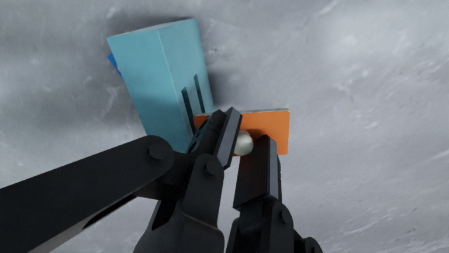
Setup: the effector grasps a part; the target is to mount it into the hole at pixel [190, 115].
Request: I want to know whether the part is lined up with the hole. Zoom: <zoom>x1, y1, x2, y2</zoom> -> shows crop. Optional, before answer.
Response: <zoom>140, 40, 310, 210</zoom>
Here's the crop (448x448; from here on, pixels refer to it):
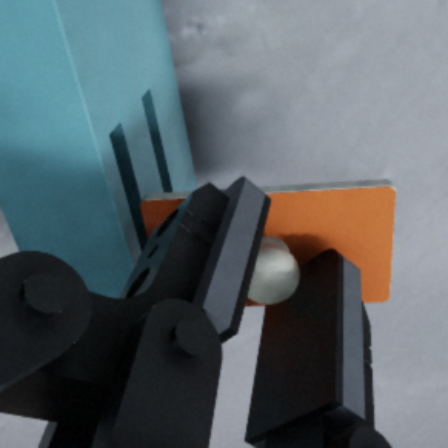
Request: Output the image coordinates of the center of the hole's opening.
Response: (134, 199)
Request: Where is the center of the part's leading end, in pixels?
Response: (153, 254)
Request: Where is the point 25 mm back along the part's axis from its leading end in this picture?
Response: (261, 249)
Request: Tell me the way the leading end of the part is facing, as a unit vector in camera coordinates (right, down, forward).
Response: [-0.99, 0.05, 0.14]
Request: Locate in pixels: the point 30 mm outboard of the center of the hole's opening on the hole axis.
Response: (265, 191)
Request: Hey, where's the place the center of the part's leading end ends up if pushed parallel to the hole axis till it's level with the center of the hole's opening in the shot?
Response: (140, 255)
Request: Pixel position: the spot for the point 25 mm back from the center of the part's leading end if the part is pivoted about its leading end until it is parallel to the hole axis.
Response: (260, 250)
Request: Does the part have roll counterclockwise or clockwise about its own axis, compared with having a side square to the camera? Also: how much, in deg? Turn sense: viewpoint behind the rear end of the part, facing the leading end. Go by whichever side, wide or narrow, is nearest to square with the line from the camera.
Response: 34 degrees counterclockwise
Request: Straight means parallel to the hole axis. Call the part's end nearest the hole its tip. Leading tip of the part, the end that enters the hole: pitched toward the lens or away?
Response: Toward the lens
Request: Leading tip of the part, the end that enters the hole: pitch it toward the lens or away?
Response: Away
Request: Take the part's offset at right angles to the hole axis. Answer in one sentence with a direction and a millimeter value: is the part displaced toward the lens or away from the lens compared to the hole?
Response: It is displaced 2.0 mm away from the lens.
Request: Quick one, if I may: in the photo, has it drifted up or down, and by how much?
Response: Down, 12.9 mm
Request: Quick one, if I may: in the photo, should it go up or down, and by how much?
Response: Up, 12.9 mm
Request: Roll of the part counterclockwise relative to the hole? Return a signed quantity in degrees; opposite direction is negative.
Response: 0
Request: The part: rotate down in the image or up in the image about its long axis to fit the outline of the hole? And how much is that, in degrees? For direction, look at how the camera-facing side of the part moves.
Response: 0 degrees
